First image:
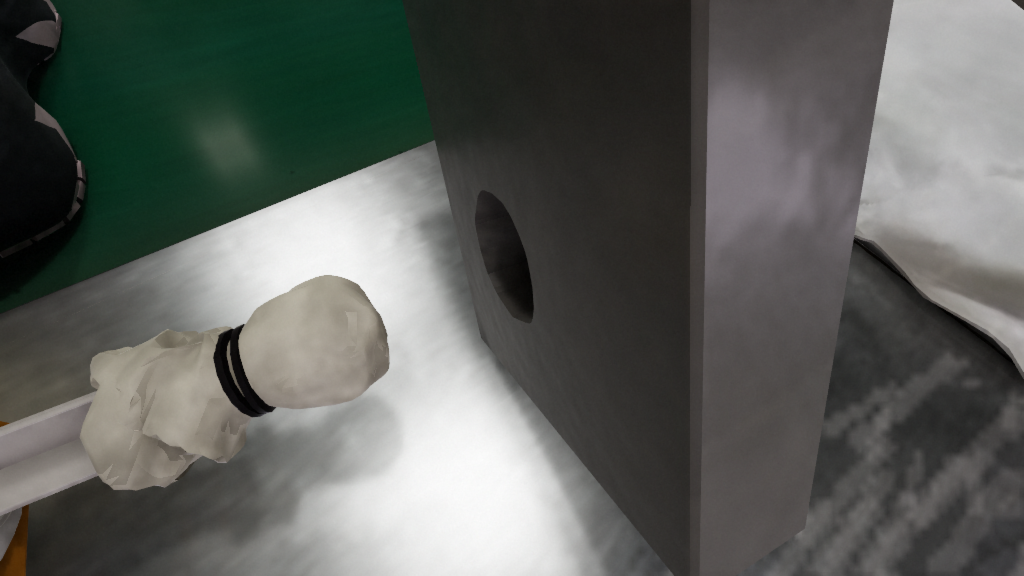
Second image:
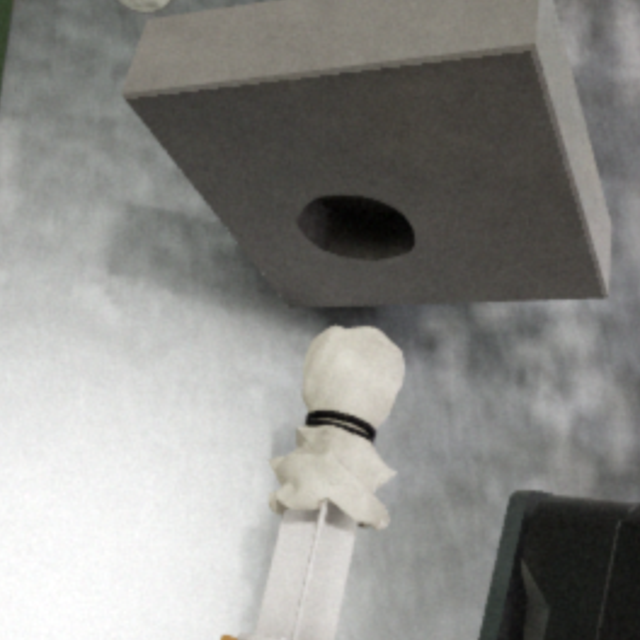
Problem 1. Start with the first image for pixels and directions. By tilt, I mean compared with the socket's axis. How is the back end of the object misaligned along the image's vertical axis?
Tilted down
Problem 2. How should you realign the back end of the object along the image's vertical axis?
Tilt it up
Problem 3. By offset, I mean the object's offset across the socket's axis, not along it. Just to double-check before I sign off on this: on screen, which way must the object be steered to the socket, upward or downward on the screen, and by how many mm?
Upward, 3.7 mm
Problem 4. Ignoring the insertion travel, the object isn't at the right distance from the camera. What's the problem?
It's too close to the camera.
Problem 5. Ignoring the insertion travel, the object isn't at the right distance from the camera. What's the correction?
Move it farther from the camera.
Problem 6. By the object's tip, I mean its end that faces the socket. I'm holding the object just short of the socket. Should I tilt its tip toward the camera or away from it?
Away from the camera.
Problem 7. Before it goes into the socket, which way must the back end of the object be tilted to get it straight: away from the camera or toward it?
The back end must be tilted 7° toward the camera.
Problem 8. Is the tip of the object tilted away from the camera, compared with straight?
No
